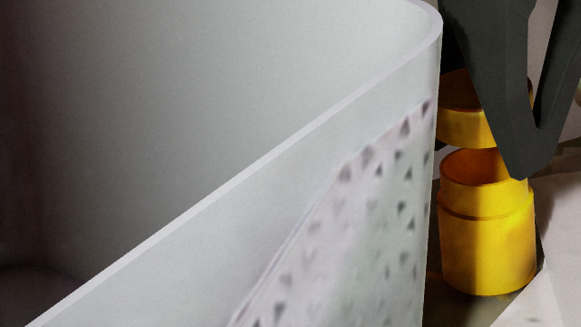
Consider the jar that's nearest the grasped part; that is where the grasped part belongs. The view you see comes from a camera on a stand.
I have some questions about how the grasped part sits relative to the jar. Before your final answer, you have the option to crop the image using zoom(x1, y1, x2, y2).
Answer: zoom(401, 50, 581, 230)
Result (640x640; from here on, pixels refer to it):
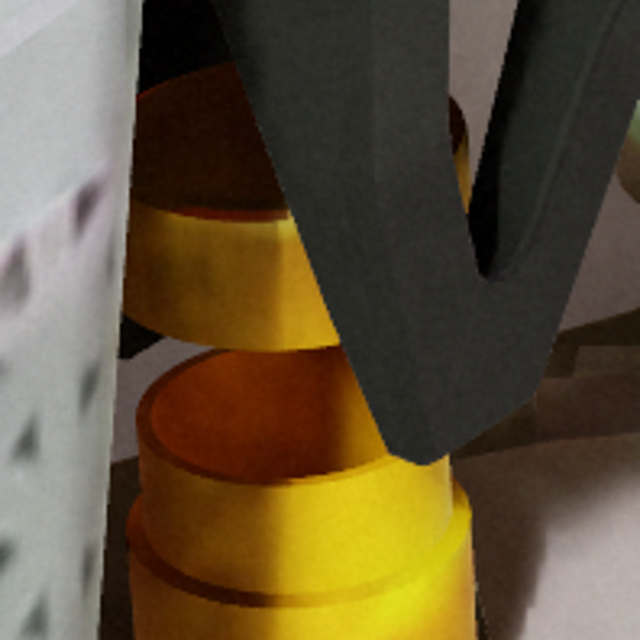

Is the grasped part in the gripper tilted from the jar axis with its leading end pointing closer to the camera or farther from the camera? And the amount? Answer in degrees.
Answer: 0 degrees

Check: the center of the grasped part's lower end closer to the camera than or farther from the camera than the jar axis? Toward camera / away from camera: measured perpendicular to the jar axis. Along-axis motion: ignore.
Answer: closer

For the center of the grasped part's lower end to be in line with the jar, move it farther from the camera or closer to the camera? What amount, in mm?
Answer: 3.7 mm farther
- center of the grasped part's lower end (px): (288, 261)
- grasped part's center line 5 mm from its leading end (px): (283, 203)
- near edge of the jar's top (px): (295, 487)
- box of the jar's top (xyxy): [136, 334, 445, 486]
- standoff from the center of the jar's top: 15.2 mm
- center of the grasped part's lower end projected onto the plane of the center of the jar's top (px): (298, 431)
